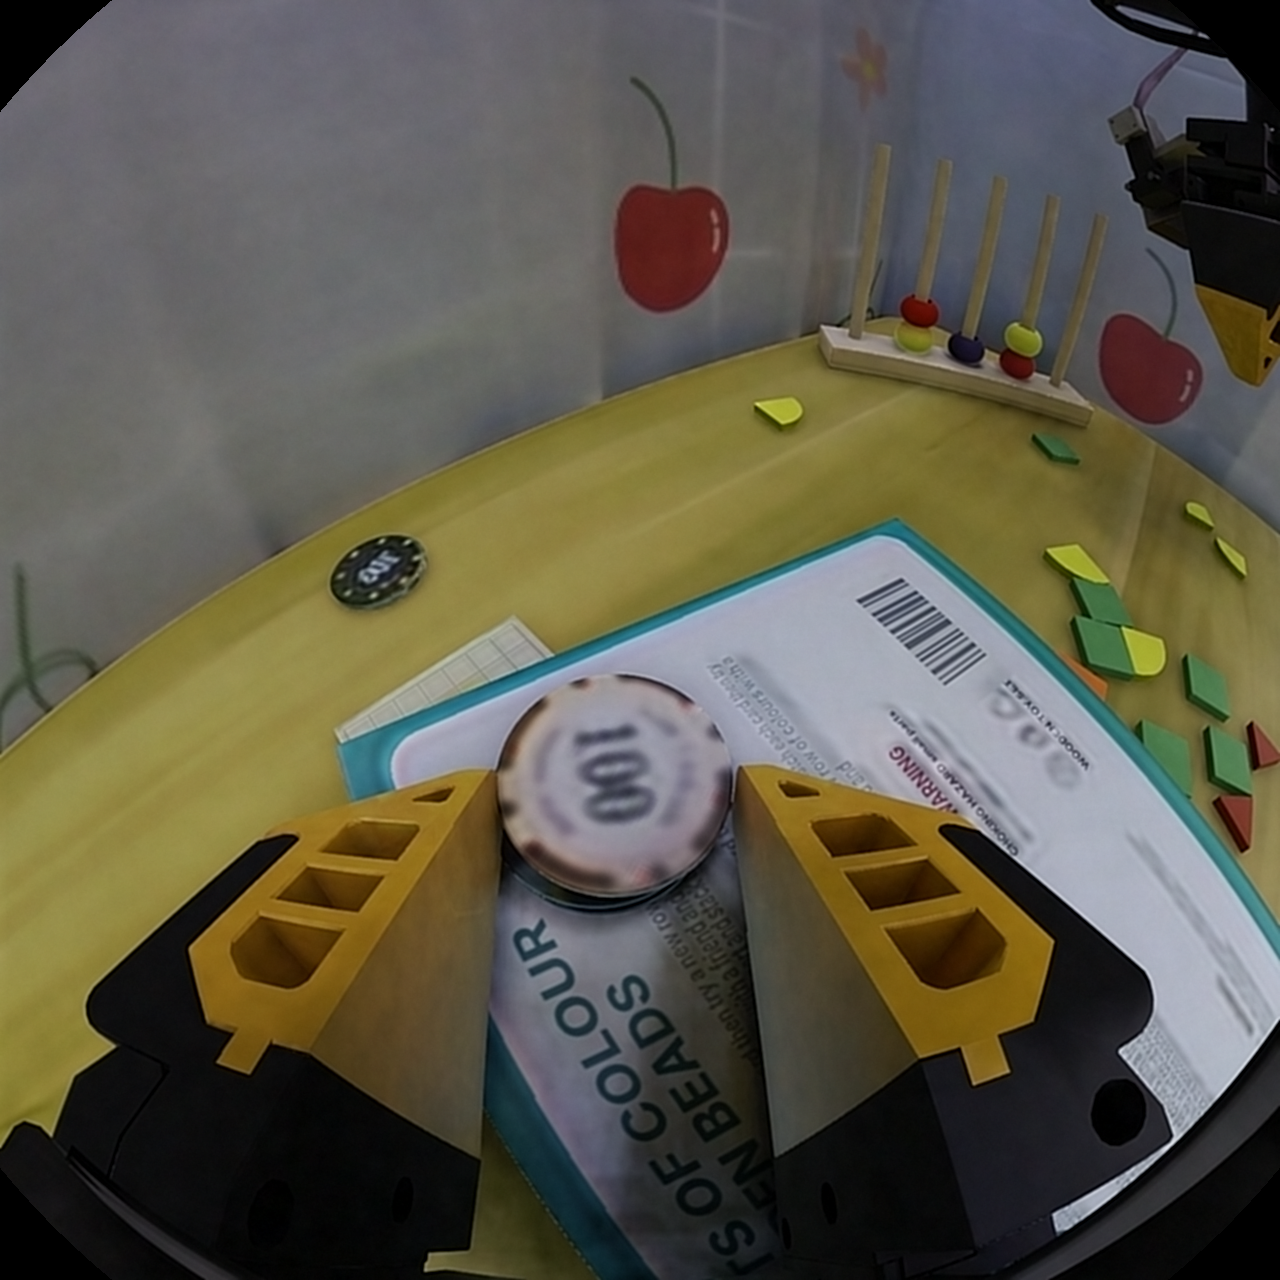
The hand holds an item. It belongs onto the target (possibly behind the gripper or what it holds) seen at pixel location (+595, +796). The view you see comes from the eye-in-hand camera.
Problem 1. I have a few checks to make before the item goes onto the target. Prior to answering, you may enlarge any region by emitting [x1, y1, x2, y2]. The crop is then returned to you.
[330, 620, 830, 1120]
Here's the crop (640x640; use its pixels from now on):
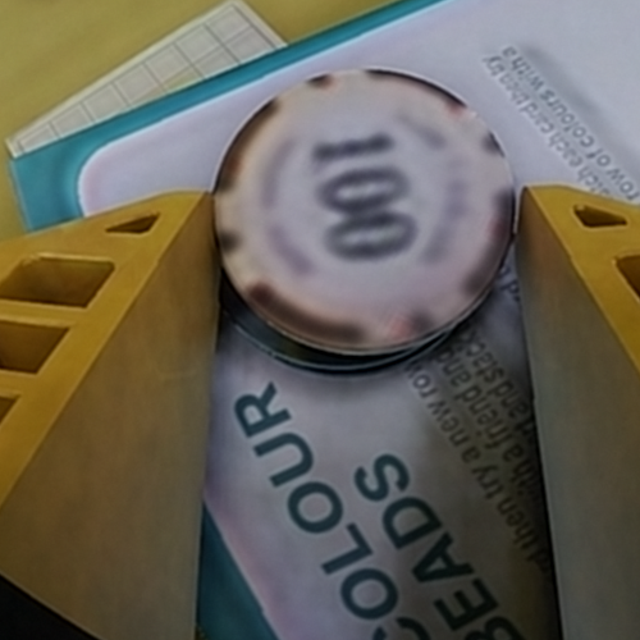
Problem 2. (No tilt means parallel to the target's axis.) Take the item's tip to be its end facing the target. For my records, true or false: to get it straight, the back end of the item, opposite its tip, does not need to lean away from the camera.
False
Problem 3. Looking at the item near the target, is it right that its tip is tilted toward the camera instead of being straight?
No
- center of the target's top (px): [340, 226]
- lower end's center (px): [363, 207]
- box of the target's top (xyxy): [200, 108, 483, 364]
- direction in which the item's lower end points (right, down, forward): [0.01, 0.56, 0.83]
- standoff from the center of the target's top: 5 mm
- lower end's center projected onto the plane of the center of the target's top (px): [365, 223]
